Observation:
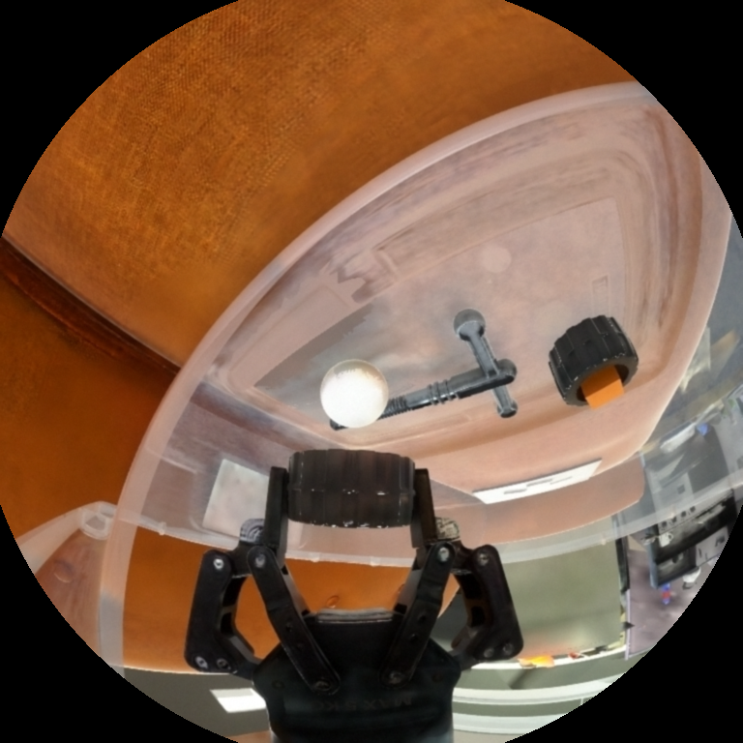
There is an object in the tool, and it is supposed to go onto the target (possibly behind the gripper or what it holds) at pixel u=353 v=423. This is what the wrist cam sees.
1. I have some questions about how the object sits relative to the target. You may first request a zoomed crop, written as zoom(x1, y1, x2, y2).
zoom(270, 340, 480, 550)
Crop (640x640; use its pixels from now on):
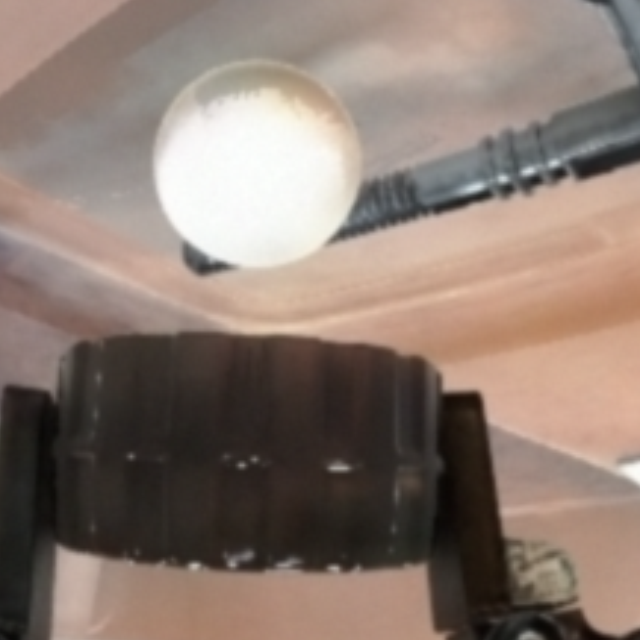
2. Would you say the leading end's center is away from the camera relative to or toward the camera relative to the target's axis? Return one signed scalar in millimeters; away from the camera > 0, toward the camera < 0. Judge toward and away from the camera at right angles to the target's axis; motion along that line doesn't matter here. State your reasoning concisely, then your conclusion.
Leading end at (250, 369), target at (254, 254)
Gap along the axis ≈ 18.1 mm
Pushed straight on, it lands at (253, 270)
Its miss has a component of 15.8 px away from the camera
Scale that way ≈ 2.58 px/mm
Offset = 15.8 / 2.58 = 6.1 mm
Answer: 6.1
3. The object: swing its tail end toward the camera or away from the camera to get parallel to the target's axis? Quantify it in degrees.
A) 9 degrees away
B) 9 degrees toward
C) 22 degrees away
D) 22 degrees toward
B
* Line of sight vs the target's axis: 63 degrees
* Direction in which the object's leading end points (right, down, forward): [0.02, -0.87, 0.49]
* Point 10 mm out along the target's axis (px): (252, 310)
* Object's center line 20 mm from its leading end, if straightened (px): (247, 489)
